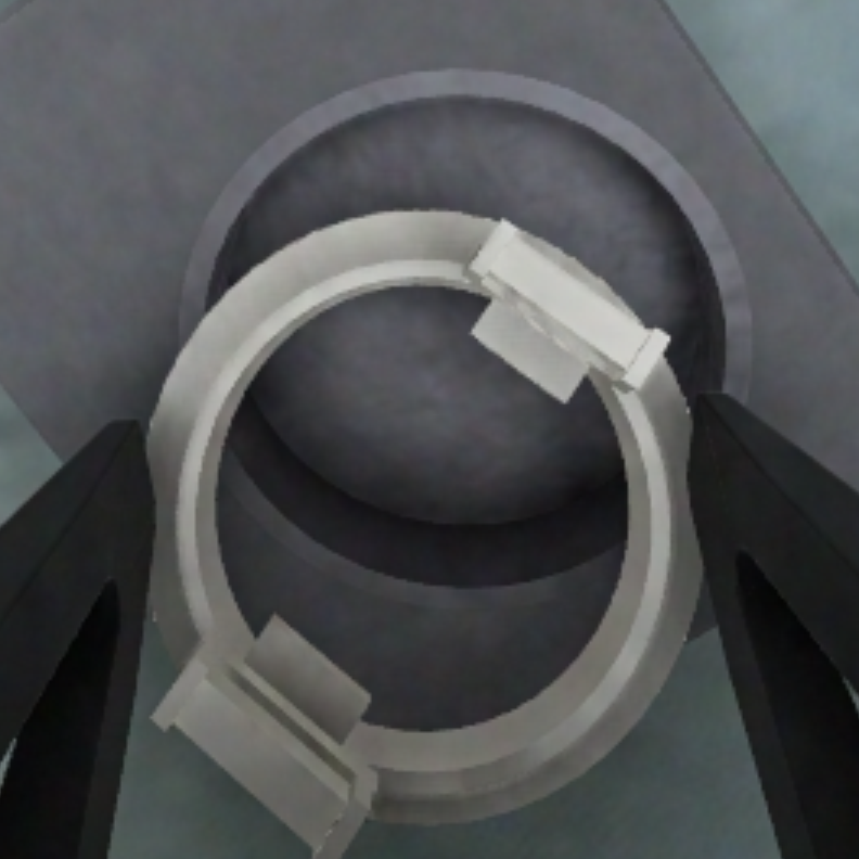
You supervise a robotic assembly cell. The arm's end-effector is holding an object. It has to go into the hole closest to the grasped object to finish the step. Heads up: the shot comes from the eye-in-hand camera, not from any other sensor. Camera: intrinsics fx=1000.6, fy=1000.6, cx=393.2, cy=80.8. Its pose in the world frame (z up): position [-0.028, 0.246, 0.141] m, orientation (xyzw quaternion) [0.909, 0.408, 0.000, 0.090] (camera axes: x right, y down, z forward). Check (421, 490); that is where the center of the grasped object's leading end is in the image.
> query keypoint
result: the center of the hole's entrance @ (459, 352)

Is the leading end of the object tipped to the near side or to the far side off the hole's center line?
far side

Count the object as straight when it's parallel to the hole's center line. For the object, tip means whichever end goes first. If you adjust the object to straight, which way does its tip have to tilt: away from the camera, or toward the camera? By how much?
Toward the camera, 27 degrees

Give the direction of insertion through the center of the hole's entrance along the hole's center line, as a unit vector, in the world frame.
[0.00, 0.00, -1.00]

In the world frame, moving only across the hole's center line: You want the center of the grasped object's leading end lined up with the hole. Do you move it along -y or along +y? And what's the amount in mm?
+y, 9.4 mm

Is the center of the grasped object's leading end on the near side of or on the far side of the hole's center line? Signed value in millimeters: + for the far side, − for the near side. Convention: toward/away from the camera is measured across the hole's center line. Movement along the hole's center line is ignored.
9.8

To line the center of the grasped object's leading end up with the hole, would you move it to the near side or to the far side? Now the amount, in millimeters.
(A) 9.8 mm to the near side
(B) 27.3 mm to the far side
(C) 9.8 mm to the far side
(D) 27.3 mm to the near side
A

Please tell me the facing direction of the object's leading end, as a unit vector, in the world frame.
[0.31, -0.34, -0.89]

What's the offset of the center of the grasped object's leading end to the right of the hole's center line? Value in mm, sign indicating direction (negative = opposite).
-3.6

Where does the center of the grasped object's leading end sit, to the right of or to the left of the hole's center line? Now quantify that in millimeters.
left, 3.6 mm

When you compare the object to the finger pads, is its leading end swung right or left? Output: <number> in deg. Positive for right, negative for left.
0

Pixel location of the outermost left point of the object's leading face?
(143, 469)

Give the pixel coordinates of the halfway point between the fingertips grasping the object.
(419, 450)

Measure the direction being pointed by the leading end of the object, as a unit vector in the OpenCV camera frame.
[0.02, 0.30, 0.95]

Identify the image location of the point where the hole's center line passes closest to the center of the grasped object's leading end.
(458, 409)

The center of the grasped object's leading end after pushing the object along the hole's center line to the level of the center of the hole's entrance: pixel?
(426, 423)
